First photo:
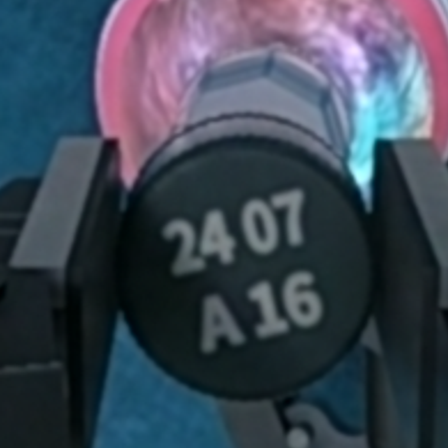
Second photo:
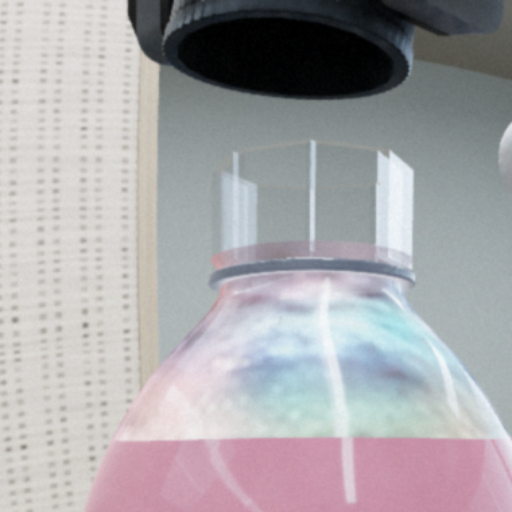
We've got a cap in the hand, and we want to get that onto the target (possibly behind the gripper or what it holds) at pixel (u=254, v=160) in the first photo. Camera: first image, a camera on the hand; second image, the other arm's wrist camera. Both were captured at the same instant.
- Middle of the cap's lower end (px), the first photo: (245,233)
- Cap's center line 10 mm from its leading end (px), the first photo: (246,253)
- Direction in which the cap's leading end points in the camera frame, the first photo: [-0.02, 0.01, 1.00]
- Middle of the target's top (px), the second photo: (312,167)
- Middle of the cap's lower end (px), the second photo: (285,60)
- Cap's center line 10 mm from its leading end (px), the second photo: (296,2)
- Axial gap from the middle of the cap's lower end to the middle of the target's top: 15.4 mm
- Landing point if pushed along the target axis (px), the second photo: (284,158)
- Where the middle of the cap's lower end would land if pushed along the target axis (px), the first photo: (254,199)
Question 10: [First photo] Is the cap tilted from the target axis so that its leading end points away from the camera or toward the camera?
Away
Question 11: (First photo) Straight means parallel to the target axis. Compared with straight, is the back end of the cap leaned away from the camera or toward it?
Toward the camera
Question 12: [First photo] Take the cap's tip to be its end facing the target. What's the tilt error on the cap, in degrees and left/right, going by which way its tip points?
4° left
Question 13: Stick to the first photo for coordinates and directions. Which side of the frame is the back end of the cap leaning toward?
Right
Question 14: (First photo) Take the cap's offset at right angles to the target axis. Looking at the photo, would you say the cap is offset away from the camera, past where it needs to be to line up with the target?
Yes
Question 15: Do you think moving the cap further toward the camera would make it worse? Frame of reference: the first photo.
No
